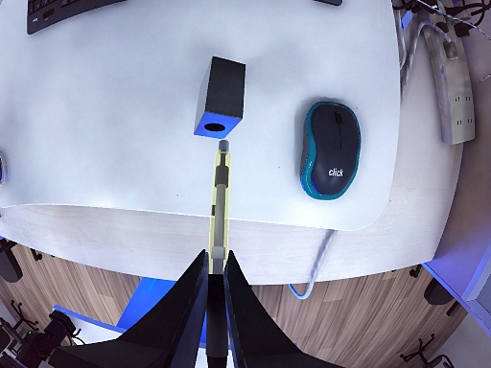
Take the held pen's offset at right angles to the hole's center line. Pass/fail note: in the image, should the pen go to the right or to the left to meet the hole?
To the left

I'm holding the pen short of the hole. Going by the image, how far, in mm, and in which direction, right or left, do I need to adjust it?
7 mm, left

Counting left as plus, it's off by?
-7 mm

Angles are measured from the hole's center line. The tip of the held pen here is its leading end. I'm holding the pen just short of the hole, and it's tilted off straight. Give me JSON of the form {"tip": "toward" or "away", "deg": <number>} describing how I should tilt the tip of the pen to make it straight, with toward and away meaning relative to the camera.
{"tip": "toward", "deg": 18}

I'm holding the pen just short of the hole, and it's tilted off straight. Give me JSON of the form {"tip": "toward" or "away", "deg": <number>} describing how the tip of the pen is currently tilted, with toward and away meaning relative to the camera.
{"tip": "away", "deg": 18}
